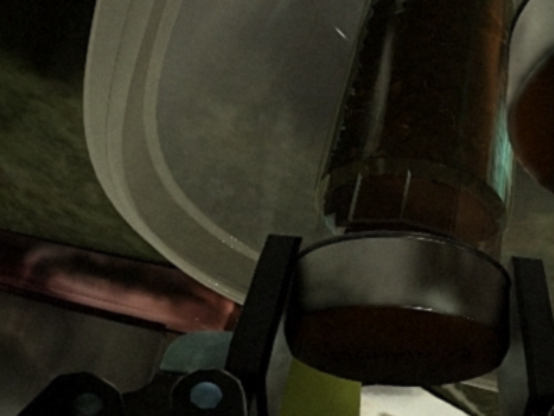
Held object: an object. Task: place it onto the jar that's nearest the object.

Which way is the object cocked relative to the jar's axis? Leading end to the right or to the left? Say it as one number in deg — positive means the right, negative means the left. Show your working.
Leading end at (399, 286)
10 mm back along its center line: (395, 332)
If it were straight, that would be at (391, 331)
The difference has a component of 4.1 px to the right
At about 5.23 px/mm, that's 4.1 / 5.23 = 0.8 mm
Its back end leans asin(0.8 / 10) = 5° that way, so its leading end points to the left
Final answer: -5
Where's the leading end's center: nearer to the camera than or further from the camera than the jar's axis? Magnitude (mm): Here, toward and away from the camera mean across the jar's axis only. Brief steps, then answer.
Leading end at (399, 286), jar at (401, 269)
Gap along the axis ≈ 2.0 mm
Pushed straight on, it lands at (400, 277)
Its miss has a component of 7.4 px further from the camera
Scale that way ≈ 2.27 px/mm
Offset = 7.4 / 2.27 = 3.3 mm
Final answer: 3.3 mm further
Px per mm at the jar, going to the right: 5.1
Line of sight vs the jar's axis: 63°
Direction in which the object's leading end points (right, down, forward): [0.08, -0.77, 0.63]
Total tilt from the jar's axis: 5°
